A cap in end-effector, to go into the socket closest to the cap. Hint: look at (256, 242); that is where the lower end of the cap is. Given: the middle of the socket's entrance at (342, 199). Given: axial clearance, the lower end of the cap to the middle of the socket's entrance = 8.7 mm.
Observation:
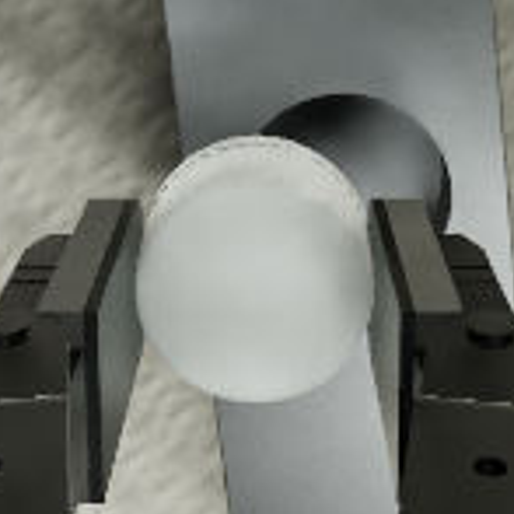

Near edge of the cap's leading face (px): (250, 135)
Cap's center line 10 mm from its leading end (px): (255, 269)
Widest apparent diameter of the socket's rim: 218 px
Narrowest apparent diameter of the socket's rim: 206 px
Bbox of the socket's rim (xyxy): [234, 94, 451, 300]
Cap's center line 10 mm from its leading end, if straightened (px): (255, 271)
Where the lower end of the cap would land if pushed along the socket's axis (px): (257, 220)

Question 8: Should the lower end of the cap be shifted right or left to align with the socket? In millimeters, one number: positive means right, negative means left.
13.0

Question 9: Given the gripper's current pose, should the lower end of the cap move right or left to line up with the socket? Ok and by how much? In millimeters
13.0 mm right

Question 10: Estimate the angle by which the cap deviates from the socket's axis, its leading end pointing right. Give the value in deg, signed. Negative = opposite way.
0

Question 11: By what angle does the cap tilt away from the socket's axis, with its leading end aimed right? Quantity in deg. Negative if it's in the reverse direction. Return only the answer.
0

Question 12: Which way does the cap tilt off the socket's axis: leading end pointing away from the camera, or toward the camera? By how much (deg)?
1° away
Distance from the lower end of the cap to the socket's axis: 13.3 mm
